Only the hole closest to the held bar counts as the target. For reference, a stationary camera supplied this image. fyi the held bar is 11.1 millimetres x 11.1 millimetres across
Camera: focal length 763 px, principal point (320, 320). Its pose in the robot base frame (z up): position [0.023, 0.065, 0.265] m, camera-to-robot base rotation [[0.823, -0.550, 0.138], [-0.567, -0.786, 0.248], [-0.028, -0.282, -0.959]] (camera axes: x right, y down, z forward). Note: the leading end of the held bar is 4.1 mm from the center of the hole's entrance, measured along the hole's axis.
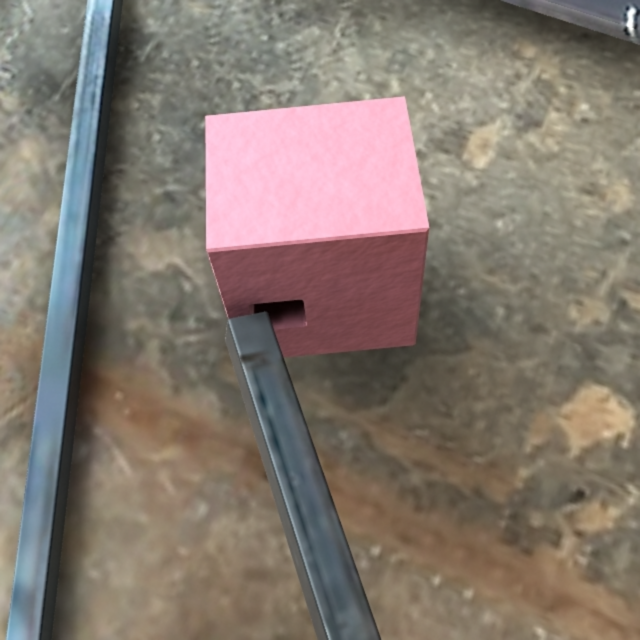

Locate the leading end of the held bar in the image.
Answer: (245, 325)
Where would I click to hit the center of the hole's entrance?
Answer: (278, 315)
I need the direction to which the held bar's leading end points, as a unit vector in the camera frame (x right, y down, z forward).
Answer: [-0.32, -0.82, 0.47]
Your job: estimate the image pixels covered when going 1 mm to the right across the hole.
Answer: 3.7
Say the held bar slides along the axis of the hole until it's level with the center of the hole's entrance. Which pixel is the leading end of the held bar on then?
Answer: (245, 311)
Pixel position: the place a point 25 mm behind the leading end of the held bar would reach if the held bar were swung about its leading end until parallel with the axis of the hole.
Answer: (248, 412)
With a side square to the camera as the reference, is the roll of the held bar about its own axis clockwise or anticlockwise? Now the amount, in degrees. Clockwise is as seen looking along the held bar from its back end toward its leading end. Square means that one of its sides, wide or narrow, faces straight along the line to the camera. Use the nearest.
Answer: 14° clockwise
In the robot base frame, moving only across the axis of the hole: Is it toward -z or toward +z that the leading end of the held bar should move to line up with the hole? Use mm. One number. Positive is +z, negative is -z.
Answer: -3.6
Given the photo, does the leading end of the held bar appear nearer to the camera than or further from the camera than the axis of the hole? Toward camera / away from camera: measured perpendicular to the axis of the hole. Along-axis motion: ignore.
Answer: Nearer
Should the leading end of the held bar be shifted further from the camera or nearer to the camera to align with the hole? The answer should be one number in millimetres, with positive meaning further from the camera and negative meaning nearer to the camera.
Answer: 2.9
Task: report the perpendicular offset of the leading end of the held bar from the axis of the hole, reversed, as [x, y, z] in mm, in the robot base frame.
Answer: [7.0, -5.0, -3.6]
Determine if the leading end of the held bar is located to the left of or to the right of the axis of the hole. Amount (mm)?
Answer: 8.8 mm left
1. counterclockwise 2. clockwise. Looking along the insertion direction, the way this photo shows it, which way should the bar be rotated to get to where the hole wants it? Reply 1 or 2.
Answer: 1
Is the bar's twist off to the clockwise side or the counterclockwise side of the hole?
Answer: clockwise
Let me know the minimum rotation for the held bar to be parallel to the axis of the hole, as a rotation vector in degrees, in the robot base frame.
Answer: [-2, -2, -14]
